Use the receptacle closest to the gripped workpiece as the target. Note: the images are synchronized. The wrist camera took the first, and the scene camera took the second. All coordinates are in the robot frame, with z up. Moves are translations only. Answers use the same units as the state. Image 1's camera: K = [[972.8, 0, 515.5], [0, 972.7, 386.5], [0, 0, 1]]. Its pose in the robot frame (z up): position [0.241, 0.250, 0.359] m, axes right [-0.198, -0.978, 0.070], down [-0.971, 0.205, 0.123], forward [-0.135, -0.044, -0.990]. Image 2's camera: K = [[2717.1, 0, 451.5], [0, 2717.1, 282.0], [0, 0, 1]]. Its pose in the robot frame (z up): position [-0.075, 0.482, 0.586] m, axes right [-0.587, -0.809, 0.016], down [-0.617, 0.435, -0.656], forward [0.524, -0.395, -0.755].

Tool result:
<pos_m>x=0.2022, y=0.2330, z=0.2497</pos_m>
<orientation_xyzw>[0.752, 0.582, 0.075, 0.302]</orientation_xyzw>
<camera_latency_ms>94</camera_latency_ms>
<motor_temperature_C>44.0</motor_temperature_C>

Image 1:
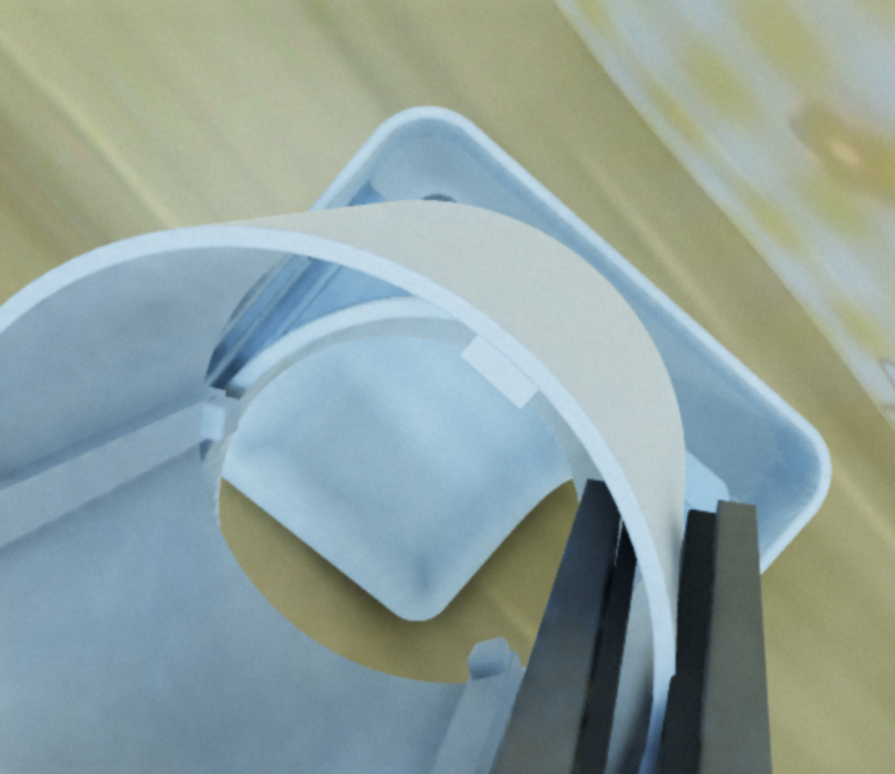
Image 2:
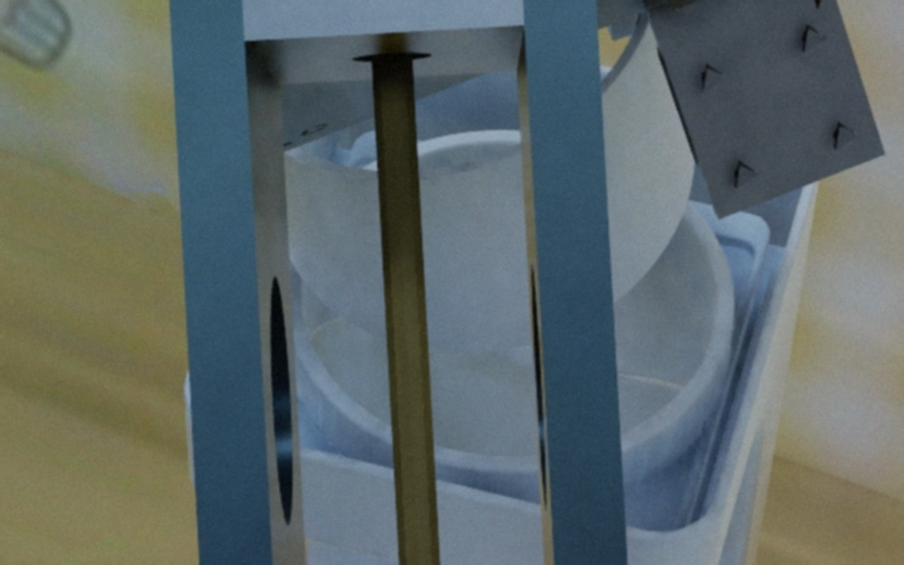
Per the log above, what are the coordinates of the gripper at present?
x=0.2022, y=0.2330, z=0.2497
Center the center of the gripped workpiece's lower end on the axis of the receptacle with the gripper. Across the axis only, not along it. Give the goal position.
x=0.1877, y=0.2348, z=0.2497
